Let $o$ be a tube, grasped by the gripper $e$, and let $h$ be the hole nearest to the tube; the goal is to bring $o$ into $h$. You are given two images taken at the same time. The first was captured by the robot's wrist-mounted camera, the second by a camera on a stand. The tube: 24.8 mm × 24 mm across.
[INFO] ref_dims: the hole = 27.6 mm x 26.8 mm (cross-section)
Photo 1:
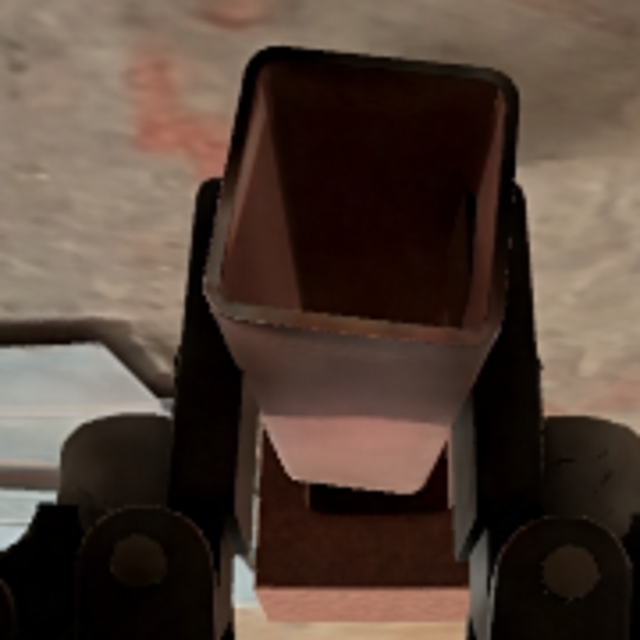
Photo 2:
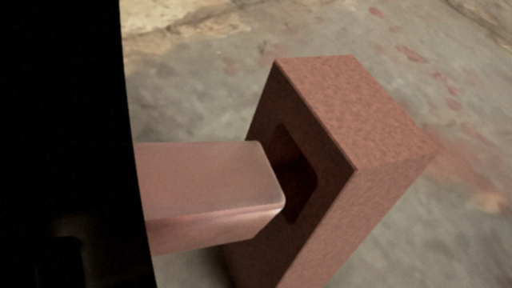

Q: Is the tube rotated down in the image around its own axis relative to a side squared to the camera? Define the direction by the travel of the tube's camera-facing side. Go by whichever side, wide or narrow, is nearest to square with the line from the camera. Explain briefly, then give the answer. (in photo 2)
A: Across its leading end, its midline runs from (240, 159) to (267, 223)
Square to the camera, that would run from (249, 152) to (257, 228)
So it's rolled about 28° up in the image
=> No
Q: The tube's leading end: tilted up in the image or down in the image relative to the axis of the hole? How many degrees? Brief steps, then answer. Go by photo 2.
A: Leading end at (253, 190)
30 mm back along its center line: (165, 199)
If it were straight, that would be at (162, 211)
The difference has a component of 10.7 px up in the image
At about 3.58 px/mm, that's 10.7 / 3.58 = 3.0 mm
Its rear end leans asin(3.0 / 30) = 6° that way, so its leading end points down in the image
=> 6° down
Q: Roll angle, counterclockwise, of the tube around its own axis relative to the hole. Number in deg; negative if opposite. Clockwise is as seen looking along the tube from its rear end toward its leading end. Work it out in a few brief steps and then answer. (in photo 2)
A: Across its leading end, its midline runs from (240, 159) to (267, 223)
Matched to the hole, that would run from (238, 162) to (270, 220)
So it's rolled about 7° clockwise
=> -7
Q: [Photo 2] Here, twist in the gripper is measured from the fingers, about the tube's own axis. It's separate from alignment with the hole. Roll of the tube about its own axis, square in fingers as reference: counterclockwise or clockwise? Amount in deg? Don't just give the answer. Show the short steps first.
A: Across its leading end, its midline runs from (240, 159) to (267, 223)
Square in the fingers, that would run from (238, 161) to (269, 221)
So it's rolled about 6° clockwise
=> 6° clockwise
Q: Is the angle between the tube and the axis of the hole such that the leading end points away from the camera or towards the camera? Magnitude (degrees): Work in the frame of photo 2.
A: 8° away
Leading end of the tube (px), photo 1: (362, 417)
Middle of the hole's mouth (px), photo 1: (380, 442)
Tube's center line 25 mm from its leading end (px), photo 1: (362, 388)
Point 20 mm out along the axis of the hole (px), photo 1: (381, 404)
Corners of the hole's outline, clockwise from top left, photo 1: (308, 373), (451, 372), (456, 513), (303, 513)
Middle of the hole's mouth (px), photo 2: (285, 174)
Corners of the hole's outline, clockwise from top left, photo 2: (279, 118), (320, 179), (290, 229), (257, 170)
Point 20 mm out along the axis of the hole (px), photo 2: (233, 186)
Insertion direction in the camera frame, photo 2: [0.86, -0.15, 0.49]
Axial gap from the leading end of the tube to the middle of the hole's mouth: 14.1 mm
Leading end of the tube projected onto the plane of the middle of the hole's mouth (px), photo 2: (289, 181)
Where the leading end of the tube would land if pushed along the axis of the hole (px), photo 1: (362, 442)
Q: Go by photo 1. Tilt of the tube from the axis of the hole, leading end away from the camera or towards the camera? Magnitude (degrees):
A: 10° away
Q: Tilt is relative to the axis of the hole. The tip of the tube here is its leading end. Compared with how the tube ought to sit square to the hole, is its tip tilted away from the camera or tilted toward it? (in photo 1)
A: Away from the camera
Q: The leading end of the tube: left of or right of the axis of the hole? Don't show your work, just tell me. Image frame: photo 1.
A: Left
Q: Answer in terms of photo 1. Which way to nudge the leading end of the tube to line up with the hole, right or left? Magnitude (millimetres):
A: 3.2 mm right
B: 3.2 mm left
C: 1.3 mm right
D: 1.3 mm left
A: A
